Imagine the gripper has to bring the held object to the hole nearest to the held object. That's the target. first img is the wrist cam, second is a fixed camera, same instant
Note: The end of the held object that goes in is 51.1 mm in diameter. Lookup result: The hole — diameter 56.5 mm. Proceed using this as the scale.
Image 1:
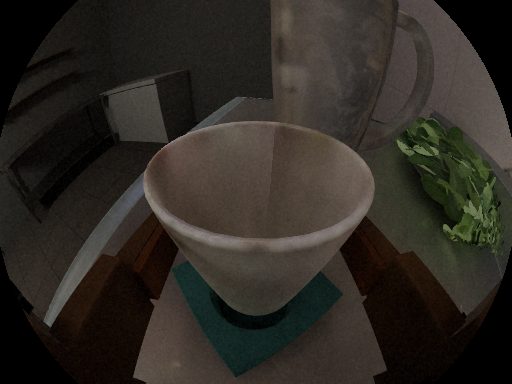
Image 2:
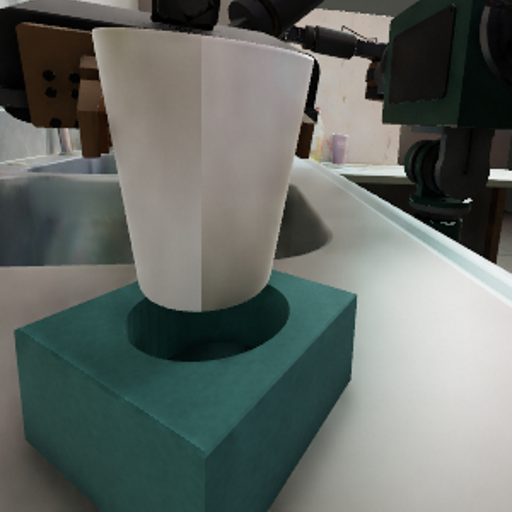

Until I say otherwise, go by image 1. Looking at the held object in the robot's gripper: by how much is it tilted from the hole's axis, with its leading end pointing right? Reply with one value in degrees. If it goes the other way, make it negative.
0.2
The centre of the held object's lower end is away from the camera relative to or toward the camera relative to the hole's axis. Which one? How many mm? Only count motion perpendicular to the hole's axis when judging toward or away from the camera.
away, 0.2 mm
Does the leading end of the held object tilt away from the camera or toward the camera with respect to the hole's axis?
toward
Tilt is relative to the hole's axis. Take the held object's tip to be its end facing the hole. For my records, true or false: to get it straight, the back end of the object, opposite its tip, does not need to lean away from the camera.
True
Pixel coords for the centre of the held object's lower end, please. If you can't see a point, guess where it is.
(256, 279)
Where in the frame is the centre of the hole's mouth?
(253, 286)
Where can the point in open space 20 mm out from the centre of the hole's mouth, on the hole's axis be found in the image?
(253, 276)
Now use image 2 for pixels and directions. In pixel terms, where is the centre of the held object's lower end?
(208, 274)
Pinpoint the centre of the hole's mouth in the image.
(212, 309)
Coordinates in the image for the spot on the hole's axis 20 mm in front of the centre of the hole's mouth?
(212, 257)
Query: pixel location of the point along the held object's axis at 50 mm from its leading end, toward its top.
(210, 134)
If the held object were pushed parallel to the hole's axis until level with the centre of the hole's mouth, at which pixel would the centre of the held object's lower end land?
(208, 310)
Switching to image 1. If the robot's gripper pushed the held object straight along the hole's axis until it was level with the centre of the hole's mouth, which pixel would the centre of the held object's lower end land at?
(255, 286)
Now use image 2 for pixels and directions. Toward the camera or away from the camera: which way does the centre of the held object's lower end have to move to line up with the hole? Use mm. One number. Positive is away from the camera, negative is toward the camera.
0.5
